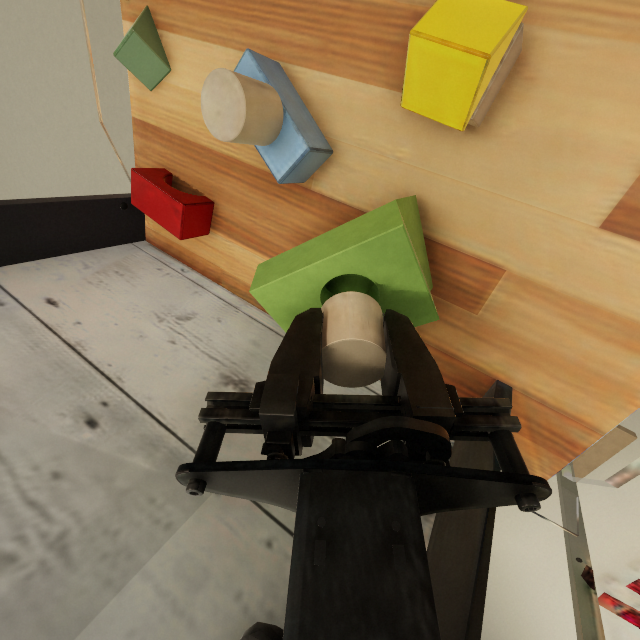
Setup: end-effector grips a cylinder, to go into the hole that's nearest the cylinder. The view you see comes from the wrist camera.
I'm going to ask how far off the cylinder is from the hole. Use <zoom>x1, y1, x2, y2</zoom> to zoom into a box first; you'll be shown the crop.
<zoom>270, 240, 450, 420</zoom>
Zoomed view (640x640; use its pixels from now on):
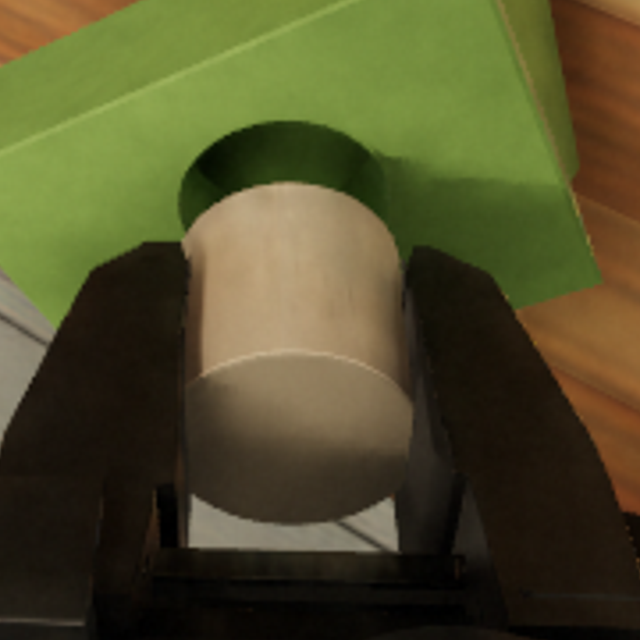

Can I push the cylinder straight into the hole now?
No. Tilt the cylinder's back end 3.7° to the far side, pivoting on its leading end. Move the cylinder 2.2 mm to the far side. Then guide it straight in.
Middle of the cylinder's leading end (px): [286, 271]
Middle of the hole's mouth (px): [283, 206]
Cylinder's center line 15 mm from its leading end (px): [288, 353]
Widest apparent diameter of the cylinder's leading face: 223 px
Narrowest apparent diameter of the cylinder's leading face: 168 px
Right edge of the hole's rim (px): [389, 201]
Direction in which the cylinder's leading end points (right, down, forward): [0.06, -0.66, 0.75]
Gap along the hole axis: 15.2 mm
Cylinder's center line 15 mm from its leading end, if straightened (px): [290, 359]
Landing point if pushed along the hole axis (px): [283, 194]
